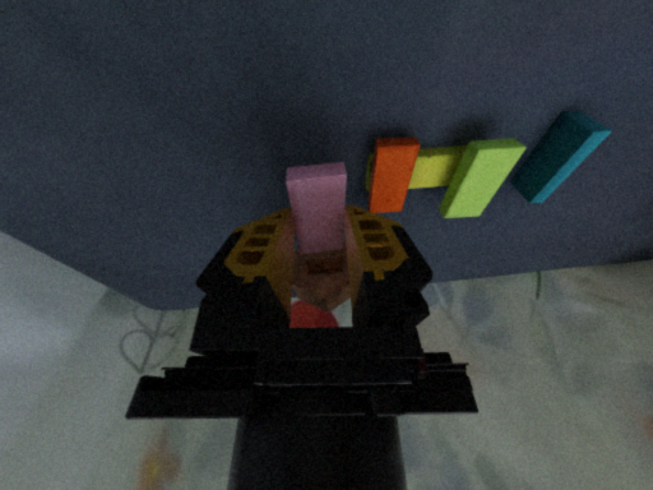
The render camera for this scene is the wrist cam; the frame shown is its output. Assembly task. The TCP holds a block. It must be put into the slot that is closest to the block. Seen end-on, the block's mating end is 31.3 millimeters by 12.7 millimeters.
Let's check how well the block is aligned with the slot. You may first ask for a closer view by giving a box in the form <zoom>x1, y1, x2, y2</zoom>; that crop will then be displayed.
<zoom>240, 170, 420, 350</zoom>
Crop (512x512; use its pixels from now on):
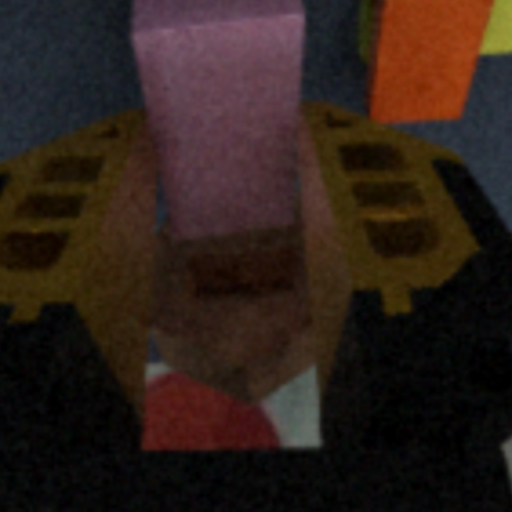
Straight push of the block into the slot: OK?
Not yet. Turn the block 5 degrees clockwise, as seen from its back end. Then slide it straight in.
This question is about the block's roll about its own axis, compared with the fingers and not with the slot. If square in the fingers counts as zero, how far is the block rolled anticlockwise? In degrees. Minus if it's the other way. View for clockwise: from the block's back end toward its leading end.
8
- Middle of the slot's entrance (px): [240, 272]
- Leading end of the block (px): [232, 216]
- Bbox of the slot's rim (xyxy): [184, 248, 299, 298]
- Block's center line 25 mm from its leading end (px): [228, 148]
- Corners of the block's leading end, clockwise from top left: [170, 205], [287, 190], [296, 227], [174, 243]
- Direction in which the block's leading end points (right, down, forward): [0.03, 0.61, 0.79]
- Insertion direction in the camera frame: [0.05, 0.60, 0.80]
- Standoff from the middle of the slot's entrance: 2.70 cm
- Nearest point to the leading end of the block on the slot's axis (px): [234, 217]
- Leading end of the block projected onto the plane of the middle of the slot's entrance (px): [239, 271]
